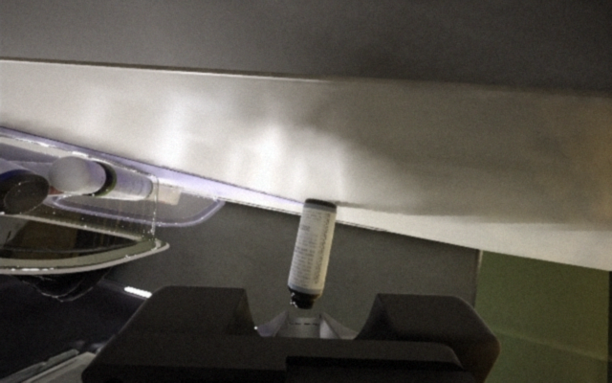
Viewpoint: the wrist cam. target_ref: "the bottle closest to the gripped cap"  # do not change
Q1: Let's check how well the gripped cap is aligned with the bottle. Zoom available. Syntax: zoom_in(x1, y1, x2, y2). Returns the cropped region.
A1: zoom_in(260, 270, 360, 370)
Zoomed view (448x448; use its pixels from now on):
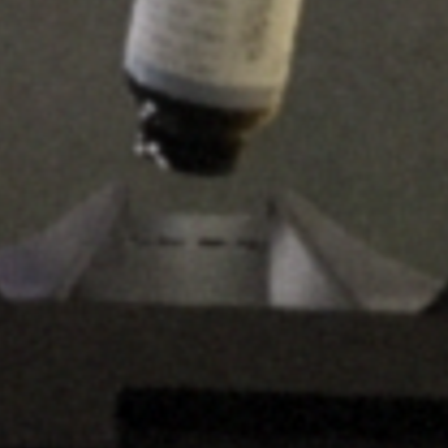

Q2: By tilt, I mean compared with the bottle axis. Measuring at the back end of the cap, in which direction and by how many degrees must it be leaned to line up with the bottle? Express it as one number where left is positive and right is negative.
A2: +10°

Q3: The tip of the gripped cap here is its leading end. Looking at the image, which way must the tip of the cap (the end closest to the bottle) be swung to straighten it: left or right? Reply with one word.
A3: right

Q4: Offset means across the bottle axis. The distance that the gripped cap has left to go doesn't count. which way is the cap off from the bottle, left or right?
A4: right

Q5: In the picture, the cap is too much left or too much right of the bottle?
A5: Too much right

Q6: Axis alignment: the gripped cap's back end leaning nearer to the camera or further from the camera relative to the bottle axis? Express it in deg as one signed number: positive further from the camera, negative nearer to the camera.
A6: -23

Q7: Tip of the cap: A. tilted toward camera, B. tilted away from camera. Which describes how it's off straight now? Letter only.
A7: B
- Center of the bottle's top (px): [189, 153]
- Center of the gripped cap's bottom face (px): [199, 216]
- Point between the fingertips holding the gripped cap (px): [191, 210]
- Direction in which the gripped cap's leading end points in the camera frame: [0.04, -0.86, 0.51]
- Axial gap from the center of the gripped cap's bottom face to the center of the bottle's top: 7.6 mm
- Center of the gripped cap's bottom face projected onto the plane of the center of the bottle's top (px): [209, 162]
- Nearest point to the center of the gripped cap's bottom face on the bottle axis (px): [178, 206]
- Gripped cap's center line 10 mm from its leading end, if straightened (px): [185, 288]
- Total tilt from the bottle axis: 25 degrees
